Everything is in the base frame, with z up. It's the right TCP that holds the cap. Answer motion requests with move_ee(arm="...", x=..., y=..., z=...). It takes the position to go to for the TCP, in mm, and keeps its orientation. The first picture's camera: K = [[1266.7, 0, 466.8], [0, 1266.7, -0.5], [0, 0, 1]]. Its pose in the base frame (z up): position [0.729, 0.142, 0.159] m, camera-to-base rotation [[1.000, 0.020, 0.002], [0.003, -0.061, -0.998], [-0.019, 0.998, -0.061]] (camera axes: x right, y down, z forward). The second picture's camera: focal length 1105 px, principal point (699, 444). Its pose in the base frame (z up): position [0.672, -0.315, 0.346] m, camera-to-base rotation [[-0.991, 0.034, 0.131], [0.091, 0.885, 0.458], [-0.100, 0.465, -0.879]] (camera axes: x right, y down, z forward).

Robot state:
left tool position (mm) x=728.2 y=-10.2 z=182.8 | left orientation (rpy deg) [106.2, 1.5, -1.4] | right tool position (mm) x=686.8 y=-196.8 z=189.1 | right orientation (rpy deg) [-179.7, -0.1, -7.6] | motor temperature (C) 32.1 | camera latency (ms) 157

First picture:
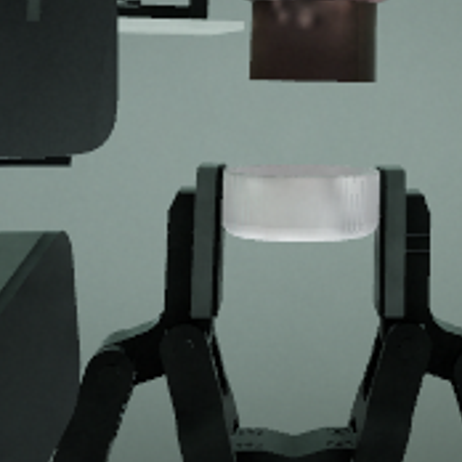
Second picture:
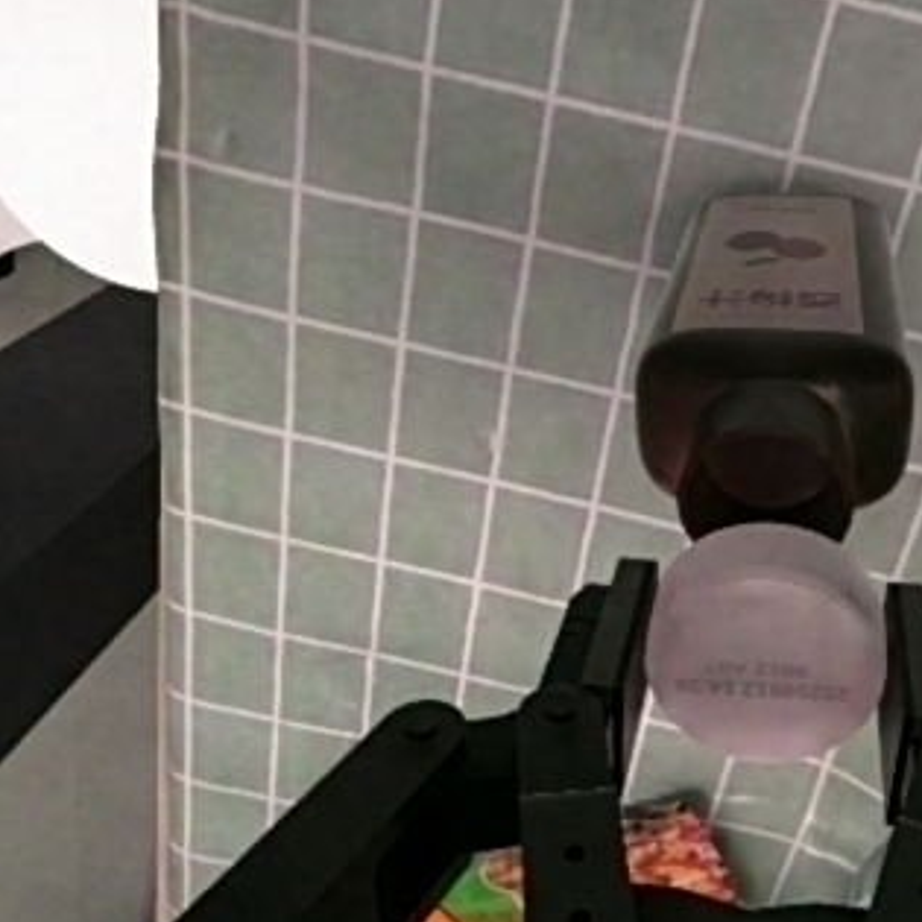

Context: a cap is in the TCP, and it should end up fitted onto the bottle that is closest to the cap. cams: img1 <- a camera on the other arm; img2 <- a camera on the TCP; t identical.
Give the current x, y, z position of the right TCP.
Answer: x=686.8 y=-196.8 z=189.1
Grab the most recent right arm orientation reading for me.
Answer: [-179.7, -0.1, -7.6]
